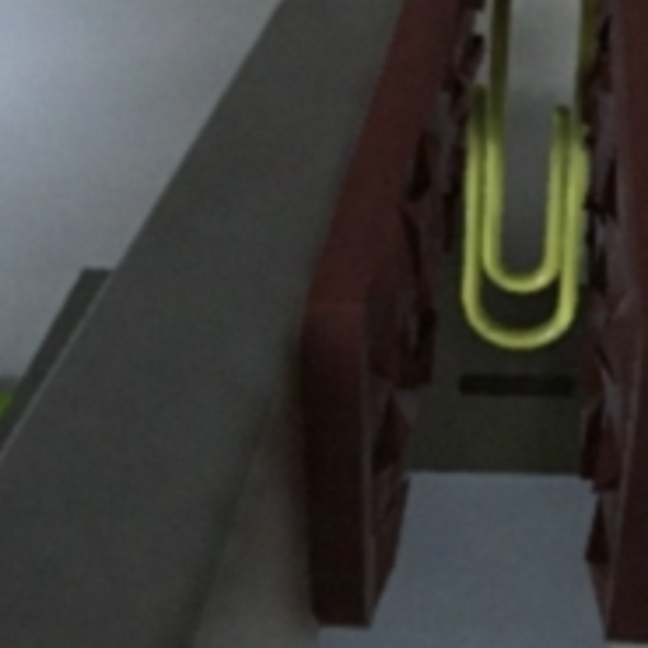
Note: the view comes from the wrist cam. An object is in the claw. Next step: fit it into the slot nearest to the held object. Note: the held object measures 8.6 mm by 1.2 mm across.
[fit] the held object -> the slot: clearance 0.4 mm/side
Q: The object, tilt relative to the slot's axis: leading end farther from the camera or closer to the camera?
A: Closer

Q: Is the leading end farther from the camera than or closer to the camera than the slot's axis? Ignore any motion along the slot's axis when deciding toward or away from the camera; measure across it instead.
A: Farther

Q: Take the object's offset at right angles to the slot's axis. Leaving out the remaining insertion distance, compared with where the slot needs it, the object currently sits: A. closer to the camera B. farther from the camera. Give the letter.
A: B

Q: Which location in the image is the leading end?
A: (517, 345)

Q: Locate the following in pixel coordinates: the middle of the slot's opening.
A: (518, 385)

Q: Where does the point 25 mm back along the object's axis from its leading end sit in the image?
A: (533, 61)

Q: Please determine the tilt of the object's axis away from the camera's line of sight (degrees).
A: 46 degrees

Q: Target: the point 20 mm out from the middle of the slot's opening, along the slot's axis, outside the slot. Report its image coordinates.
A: (531, 176)

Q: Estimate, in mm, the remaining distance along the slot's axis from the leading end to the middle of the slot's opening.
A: 2 mm

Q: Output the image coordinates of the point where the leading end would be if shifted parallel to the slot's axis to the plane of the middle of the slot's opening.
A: (515, 365)
